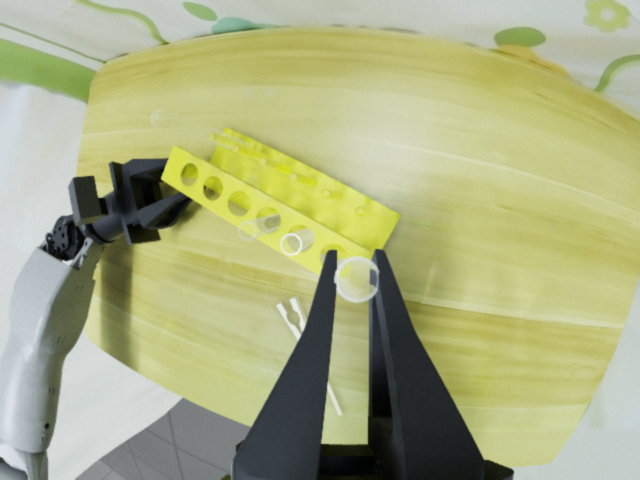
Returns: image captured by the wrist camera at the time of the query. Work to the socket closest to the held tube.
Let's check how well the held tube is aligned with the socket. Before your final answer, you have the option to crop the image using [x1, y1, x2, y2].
[290, 210, 390, 310]
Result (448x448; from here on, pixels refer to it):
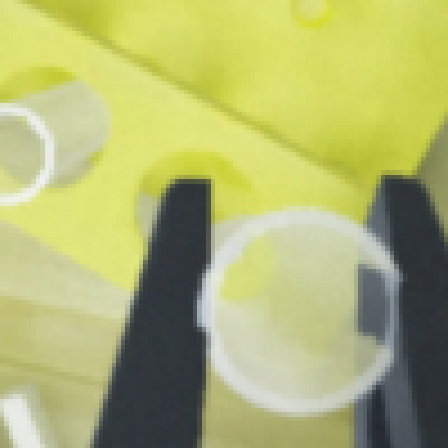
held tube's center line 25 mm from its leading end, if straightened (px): [211, 294]
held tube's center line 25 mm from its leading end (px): [239, 263]
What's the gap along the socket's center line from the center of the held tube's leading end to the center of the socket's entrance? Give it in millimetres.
Unclear from nearly end-on: probably 1 to 25 mm. A side view would help.
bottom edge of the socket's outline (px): [195, 276]
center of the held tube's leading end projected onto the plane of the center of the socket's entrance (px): [239, 249]
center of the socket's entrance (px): [195, 214]
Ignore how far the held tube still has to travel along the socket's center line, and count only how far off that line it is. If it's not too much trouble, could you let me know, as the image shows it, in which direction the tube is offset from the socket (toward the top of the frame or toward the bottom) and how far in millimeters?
Toward the bottom of the frame, 6.2 mm
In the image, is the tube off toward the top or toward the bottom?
Bottom
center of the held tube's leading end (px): [233, 259]
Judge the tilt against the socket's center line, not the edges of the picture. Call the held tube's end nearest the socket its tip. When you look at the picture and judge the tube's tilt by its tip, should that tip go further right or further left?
The tip should go further right.
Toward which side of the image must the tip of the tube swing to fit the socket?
Right
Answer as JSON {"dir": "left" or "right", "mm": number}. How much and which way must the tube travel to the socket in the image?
{"dir": "left", "mm": 8.2}
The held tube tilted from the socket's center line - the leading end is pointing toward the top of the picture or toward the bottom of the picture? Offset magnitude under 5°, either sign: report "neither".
down
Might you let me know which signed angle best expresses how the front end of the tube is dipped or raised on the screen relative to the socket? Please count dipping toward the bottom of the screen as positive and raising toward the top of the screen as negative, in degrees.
+11°
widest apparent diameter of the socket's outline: 126 px
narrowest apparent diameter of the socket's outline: 122 px
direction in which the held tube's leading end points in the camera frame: [0.04, 0.07, 1.00]
